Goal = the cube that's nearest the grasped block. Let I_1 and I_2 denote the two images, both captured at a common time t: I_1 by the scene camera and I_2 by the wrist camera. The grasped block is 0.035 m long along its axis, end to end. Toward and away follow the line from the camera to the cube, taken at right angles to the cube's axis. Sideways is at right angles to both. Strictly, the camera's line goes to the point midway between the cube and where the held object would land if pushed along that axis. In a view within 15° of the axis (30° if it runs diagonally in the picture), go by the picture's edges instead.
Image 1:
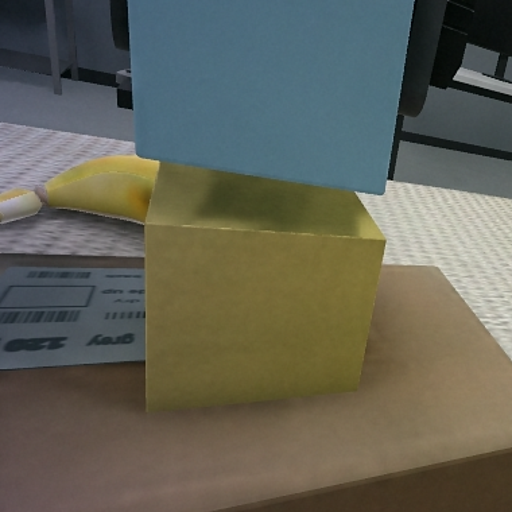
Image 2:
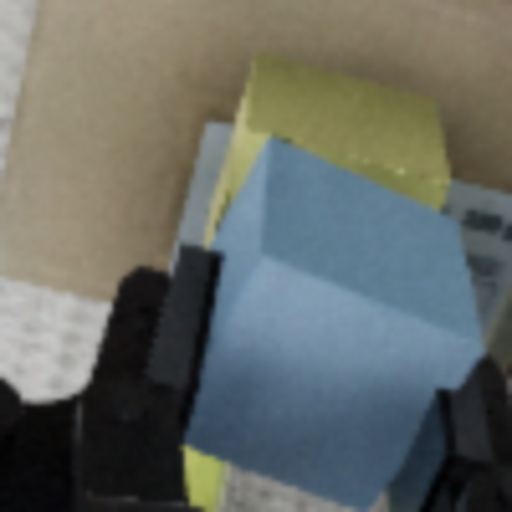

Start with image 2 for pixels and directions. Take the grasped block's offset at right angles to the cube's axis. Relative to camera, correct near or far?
Far
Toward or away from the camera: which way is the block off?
Toward the camera
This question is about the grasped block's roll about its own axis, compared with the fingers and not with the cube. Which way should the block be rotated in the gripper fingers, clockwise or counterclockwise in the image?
Counterclockwise
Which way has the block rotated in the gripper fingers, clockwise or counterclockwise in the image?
Clockwise
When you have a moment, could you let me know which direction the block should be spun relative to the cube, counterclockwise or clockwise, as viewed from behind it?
Counterclockwise
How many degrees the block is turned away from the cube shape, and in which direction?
10° clockwise
